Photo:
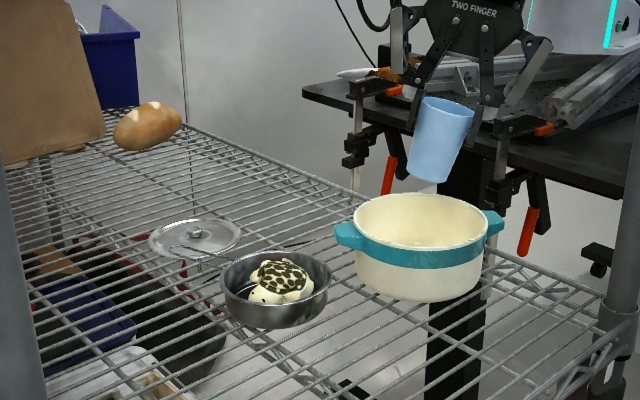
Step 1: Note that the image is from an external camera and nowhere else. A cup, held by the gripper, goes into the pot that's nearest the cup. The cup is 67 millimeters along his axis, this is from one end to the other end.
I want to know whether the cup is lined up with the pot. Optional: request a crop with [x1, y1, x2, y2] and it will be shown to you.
[310, 60, 540, 290]
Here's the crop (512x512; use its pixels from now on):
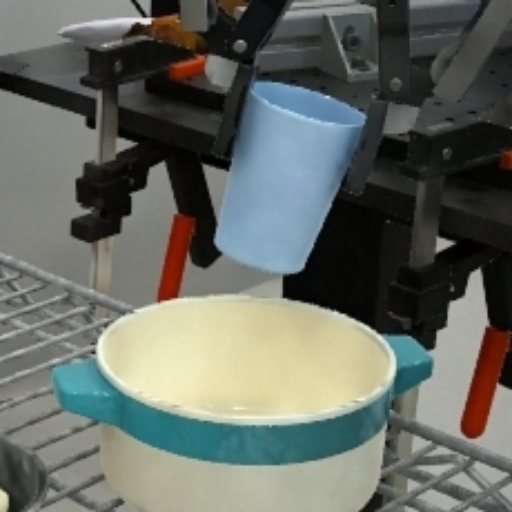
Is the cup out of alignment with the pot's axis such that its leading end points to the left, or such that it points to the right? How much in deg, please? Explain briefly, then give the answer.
Leading end at [257, 255]
50 mm back along its center line: [295, 142]
If it were straight, that would be at [264, 138]
The difference has a component of 30.9 px to the right
At about 2.54 px/mm, that's 30.9 / 2.54 = 12.2 mm
Its back end leans asin(12.2 / 50) = 14° that way, so its leading end points to the left
Answer: left, 14°
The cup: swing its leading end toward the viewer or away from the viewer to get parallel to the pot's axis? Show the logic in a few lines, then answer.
If it were straight, the cup would be seen about 69° from end-on
It's seen about 72° from end-on
Its back end leans 72 - 69 = 3° away from the viewer, so its leading end points toward the viewer
Answer: away
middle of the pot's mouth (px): [245, 351]
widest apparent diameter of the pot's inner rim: 287 px
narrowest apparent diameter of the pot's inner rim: 119 px
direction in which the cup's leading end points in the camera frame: [-0.24, 0.89, 0.38]
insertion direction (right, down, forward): [0.00, 0.92, 0.39]
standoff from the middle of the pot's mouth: 40.6 mm
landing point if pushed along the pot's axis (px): [252, 345]
